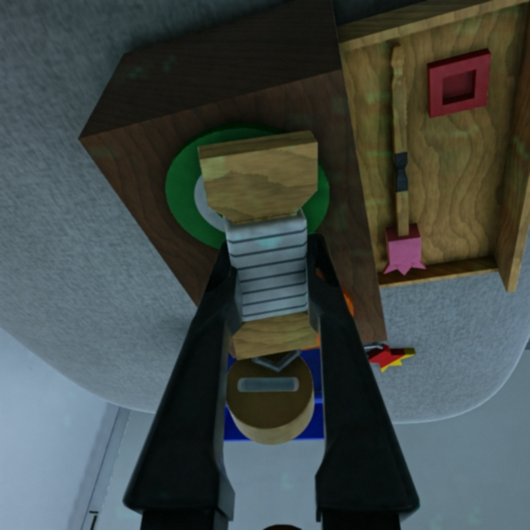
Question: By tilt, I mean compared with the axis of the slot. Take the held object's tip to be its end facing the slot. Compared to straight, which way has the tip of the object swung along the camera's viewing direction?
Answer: Toward the camera

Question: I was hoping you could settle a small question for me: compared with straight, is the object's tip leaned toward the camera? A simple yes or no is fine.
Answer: Yes

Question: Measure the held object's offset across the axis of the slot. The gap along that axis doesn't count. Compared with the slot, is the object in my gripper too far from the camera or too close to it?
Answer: It's too far from the camera.

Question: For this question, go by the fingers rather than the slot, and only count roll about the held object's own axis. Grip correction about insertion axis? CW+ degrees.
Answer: +11.3°

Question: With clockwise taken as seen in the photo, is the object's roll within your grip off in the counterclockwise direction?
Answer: Yes

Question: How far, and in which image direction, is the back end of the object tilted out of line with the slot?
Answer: 3.7° to the right

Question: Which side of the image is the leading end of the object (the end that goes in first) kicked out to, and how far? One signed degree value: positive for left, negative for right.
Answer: 3.7°

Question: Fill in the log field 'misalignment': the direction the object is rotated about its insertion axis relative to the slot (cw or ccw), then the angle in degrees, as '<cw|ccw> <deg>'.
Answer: ccw 12.6

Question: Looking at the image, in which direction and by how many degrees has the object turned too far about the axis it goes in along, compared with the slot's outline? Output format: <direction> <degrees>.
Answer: counterclockwise 12.6

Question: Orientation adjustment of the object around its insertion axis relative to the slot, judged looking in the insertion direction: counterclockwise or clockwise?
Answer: clockwise

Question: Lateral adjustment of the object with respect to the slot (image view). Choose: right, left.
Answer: Left

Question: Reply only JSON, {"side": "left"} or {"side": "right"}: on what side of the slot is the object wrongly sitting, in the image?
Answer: {"side": "right"}
